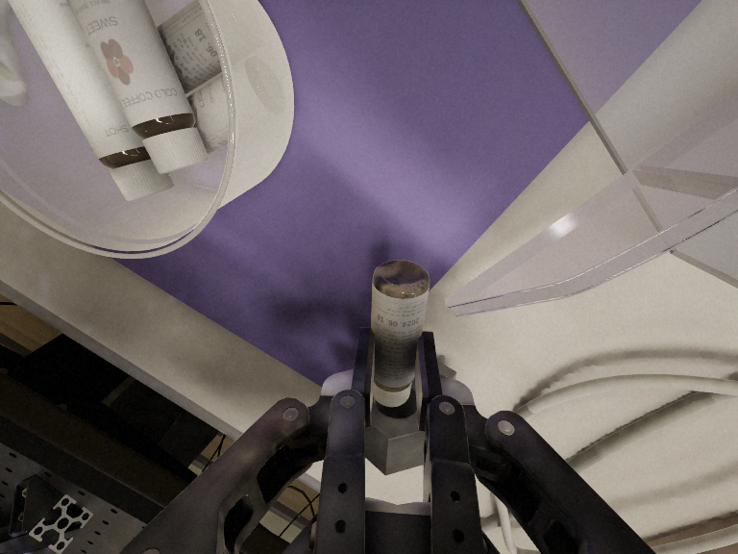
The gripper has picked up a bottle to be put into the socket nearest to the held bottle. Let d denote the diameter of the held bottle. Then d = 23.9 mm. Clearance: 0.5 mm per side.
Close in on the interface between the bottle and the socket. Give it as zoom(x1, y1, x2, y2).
zoom(260, 200, 470, 410)
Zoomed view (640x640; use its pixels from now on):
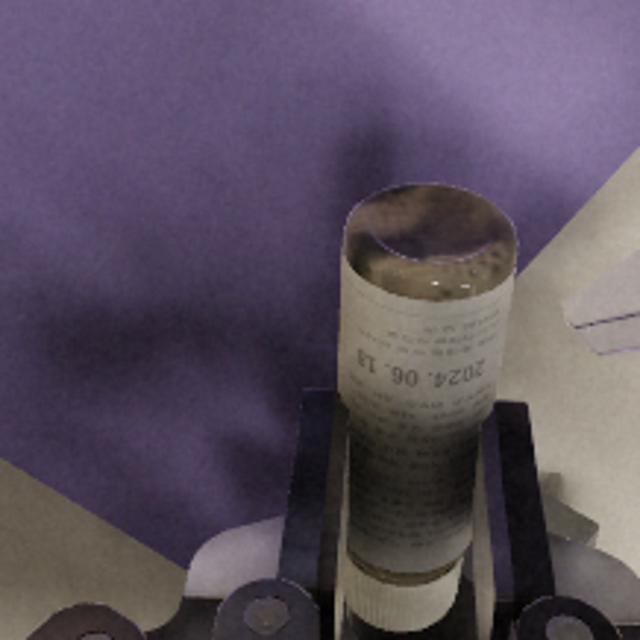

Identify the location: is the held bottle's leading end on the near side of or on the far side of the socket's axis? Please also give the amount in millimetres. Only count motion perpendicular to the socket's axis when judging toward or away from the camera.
2.0 mm to the far side

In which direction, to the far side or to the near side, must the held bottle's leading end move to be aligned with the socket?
near side

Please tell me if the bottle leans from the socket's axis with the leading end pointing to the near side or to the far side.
far side

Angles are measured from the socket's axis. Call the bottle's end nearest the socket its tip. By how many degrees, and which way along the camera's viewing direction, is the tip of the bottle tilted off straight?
7° away from the camera

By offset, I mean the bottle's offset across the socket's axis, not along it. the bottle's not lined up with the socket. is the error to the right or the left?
to the left

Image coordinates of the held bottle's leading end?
(397, 581)

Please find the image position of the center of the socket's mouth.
(415, 608)

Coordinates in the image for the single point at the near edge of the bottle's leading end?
(392, 634)

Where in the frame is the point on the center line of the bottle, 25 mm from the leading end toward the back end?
(406, 487)

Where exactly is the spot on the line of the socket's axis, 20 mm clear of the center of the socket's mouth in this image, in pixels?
(423, 524)

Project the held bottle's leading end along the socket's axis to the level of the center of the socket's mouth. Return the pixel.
(396, 597)

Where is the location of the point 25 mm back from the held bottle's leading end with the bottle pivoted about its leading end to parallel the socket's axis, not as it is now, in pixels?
(406, 474)
